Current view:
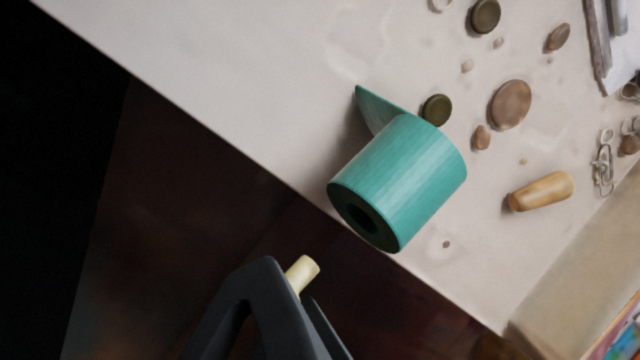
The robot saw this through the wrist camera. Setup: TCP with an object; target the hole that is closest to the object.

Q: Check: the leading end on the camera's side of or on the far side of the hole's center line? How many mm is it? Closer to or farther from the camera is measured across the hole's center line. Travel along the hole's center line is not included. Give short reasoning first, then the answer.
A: Leading end at (312, 262), hole at (361, 218)
Gap along the axis ≈ 17.9 mm
Pushed straight in, it lands at (355, 218)
Its miss has a component of 4.3 px away from the camera
Scale that way ≈ 1.08 px/mm
Offset = 4.3 / 1.08 = 4.0 mm
=> 4.0 mm to the far side
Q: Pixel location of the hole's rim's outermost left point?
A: (346, 203)
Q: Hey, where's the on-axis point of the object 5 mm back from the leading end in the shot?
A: (299, 274)
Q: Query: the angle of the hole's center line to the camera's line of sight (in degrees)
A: 72
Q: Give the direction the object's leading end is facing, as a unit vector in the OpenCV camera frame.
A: [0.68, -0.66, 0.33]
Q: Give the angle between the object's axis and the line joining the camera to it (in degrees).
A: 77
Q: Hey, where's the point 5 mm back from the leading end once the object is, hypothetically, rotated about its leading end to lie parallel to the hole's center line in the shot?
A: (299, 274)
